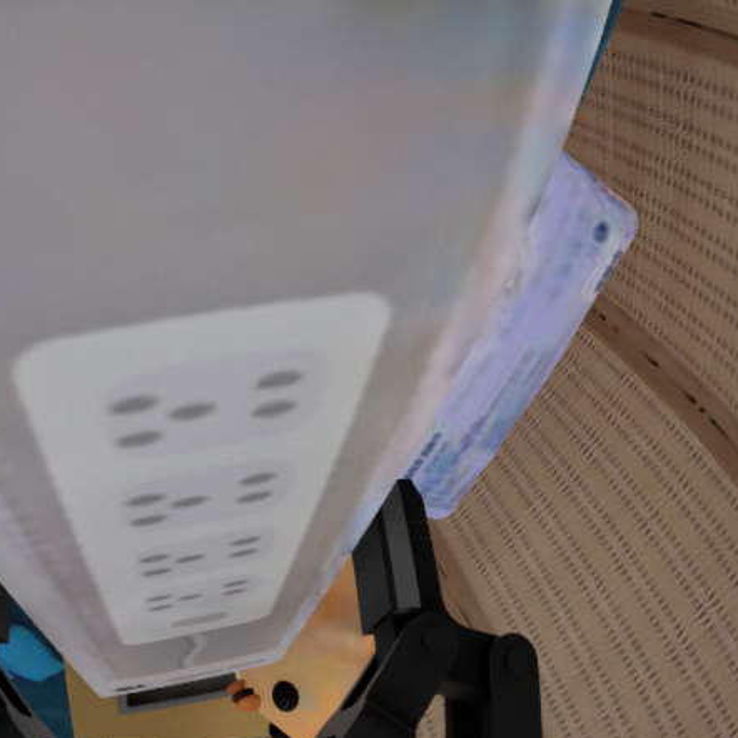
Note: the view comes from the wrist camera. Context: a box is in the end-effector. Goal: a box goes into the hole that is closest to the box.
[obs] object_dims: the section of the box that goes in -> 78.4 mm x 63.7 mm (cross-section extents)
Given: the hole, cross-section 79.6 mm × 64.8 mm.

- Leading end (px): (176, 612)
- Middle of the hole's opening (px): (175, 653)
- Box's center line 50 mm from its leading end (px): (175, 573)
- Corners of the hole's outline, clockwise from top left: (113, 618), (221, 600), (238, 687), (126, 707)
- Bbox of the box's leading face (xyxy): [79, 531, 280, 698]
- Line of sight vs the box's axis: 16.6 deg
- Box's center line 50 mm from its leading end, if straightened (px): (177, 590)
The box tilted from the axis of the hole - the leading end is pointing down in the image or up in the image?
Down
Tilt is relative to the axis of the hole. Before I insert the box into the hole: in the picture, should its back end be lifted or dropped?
Dropped
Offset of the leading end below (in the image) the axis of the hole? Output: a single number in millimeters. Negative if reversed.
-2.7
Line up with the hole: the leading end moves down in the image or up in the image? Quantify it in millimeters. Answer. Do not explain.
Down, 2.7 mm
